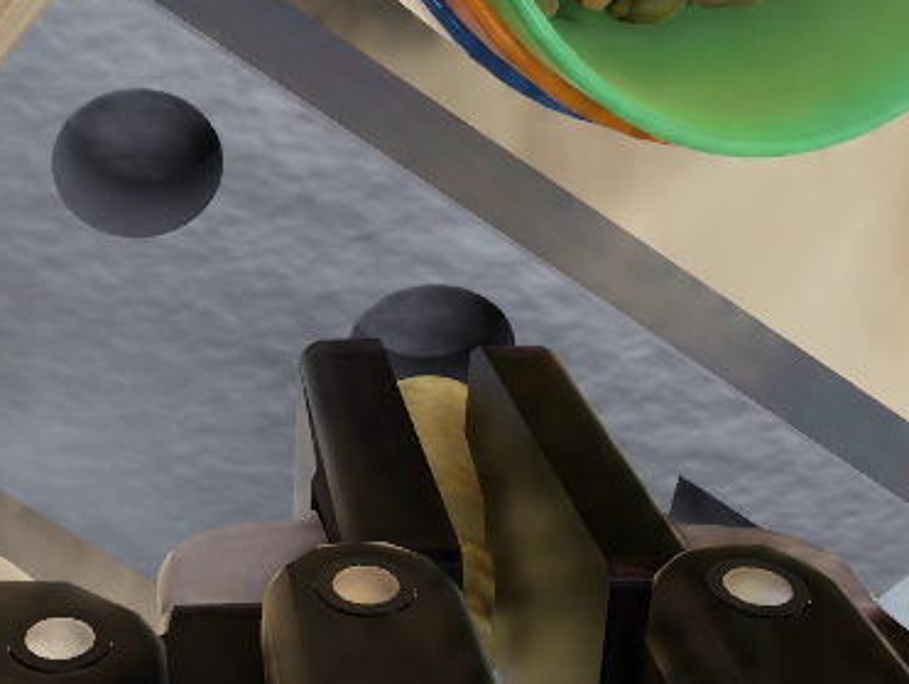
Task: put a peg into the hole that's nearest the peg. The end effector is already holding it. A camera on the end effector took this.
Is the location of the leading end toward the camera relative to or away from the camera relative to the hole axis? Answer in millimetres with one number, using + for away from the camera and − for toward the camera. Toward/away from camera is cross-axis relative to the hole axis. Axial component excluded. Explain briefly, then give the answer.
Leading end at (418, 431), hole at (430, 354)
Gap along the axis ≈ 22.1 mm
Pushed straight in, it lands at (418, 283)
Its miss has a component of 71.3 px toward the camera
Scale that way ≈ 8.34 px/mm
Offset = 71.3 / 8.34 = 8.5 mm
Answer: -8.5
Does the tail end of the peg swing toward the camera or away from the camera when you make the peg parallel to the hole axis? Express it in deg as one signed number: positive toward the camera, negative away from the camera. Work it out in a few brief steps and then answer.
If it were straight, the peg would be seen about 39° from end-on
It's seen about 38° from end-on
Its tail end leans 39 - 38 = 1° toward the camera, so its leading end points away from the camera
Answer: -1
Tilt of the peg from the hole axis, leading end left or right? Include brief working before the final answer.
Leading end at (418, 431)
10 mm back along its center line: (424, 507)
If it were straight, that would be at (417, 509)
The difference has a component of 6.6 px right
At about 12.21 px/mm, that's 6.6 / 12.21 = 0.5 mm
Its tail end leans asin(0.5 / 10) = 3° that way, so its leading end points left
Answer: left
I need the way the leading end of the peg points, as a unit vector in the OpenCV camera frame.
[0.07, -0.47, 0.88]
